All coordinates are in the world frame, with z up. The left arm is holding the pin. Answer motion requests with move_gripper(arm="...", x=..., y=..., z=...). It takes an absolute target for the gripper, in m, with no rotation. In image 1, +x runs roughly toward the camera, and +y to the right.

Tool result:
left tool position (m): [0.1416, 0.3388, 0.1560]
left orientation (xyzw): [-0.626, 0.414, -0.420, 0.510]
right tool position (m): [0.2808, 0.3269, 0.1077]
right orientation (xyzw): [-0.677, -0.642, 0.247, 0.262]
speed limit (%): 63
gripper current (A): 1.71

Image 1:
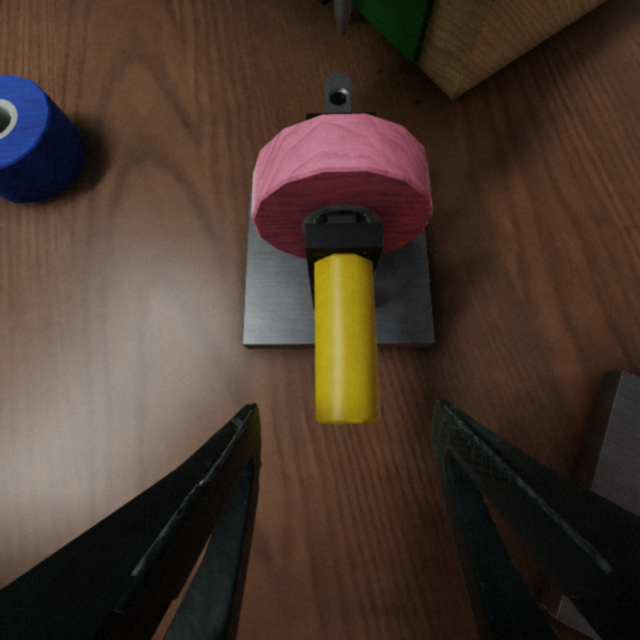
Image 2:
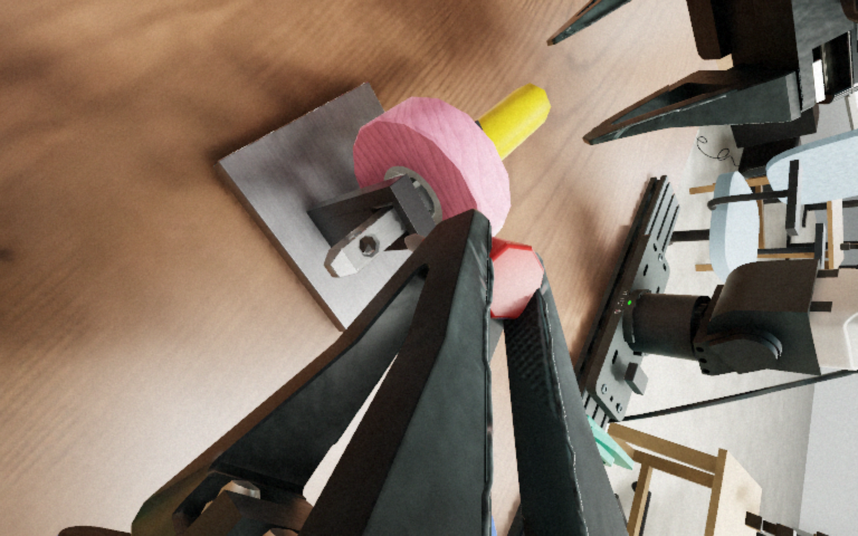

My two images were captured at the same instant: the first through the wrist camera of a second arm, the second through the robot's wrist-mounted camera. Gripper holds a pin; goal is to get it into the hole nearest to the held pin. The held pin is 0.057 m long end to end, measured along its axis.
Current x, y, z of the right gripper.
[0.2808, 0.3269, 0.1077]
